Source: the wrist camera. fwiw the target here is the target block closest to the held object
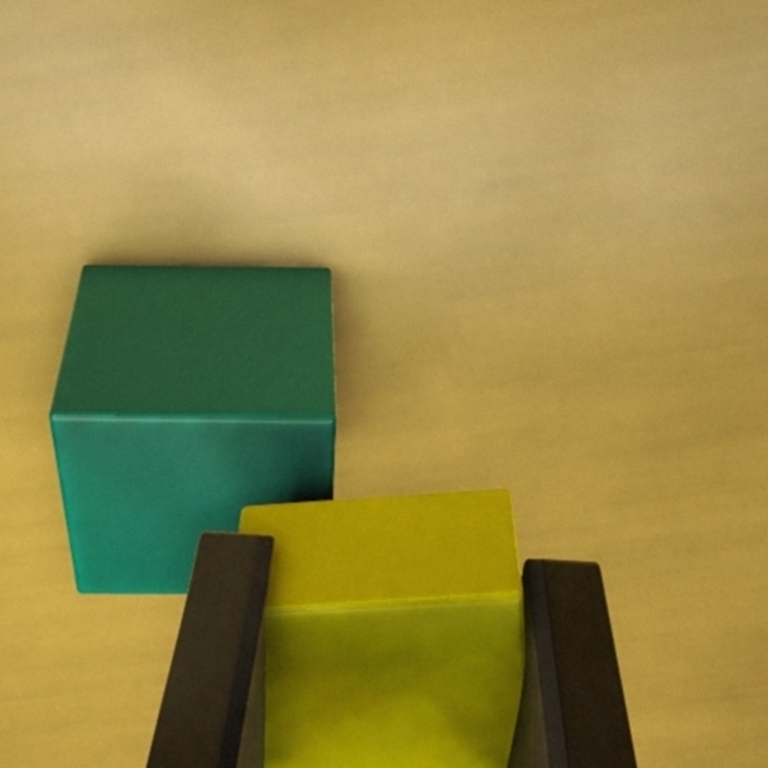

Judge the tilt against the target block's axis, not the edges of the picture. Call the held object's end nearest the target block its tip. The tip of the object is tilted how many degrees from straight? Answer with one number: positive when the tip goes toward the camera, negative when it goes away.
-6°
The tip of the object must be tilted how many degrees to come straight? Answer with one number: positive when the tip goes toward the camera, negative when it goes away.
+6°
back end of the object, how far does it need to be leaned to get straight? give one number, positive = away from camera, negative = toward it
+6°
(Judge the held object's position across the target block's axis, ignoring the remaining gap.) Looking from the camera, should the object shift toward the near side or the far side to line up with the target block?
Far side
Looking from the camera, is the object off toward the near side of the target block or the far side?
Near side
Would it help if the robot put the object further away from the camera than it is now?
Yes
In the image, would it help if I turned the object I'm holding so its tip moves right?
No
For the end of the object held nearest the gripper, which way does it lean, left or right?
left
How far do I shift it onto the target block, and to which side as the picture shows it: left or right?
19.7 mm to the left
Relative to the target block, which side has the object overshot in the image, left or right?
Right
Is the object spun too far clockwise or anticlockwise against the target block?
anticlockwise
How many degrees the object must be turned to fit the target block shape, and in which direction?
9° clockwise
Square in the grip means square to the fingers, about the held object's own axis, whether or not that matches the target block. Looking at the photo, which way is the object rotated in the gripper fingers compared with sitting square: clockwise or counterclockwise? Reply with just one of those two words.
counterclockwise
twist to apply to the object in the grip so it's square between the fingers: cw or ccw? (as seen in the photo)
cw
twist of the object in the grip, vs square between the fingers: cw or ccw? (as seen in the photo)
ccw
